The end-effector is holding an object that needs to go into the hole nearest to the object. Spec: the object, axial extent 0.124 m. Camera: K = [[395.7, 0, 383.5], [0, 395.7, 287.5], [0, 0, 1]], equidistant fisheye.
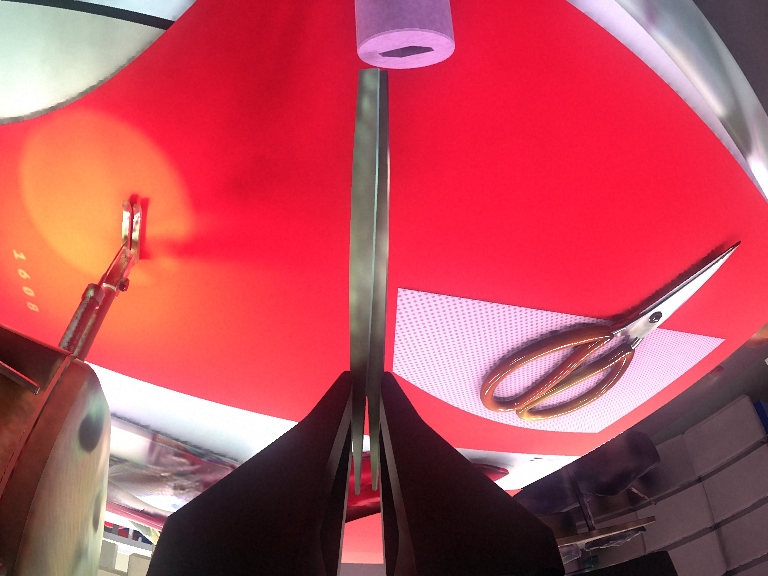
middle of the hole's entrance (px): [406, 51]
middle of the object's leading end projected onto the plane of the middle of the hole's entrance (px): [372, 52]
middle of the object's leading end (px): [373, 69]
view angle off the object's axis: 75.1°
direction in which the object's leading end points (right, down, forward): [0.03, -0.96, -0.29]
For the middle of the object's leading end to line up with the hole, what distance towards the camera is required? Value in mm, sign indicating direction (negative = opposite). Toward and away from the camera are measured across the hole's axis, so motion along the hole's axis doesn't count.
-0.7
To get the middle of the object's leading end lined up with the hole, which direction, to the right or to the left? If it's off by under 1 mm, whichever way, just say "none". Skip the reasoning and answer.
right
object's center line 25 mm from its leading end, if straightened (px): [379, 171]
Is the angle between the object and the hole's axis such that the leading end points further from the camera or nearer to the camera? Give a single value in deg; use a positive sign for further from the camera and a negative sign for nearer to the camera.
-6.6
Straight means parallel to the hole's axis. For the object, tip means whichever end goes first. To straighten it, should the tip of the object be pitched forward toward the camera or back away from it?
The tip should be pitched back away from the camera.
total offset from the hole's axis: 8.0 mm
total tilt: 8.4°
